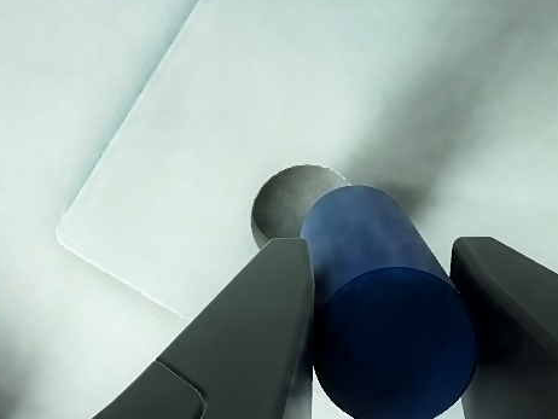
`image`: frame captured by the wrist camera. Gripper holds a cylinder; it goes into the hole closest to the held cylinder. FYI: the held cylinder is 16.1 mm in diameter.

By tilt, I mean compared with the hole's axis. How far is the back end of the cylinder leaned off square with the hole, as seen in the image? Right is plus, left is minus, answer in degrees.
-3°

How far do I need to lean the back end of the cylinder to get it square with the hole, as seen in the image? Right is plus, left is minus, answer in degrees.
3°

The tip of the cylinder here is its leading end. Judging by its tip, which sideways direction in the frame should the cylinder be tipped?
Left

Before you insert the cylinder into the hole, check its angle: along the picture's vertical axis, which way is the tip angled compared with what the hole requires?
Down

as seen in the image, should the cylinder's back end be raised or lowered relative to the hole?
it should be lowered.

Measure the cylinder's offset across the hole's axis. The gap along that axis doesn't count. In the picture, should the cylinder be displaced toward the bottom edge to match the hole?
No

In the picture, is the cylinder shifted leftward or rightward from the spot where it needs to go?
It's shifted rightward.
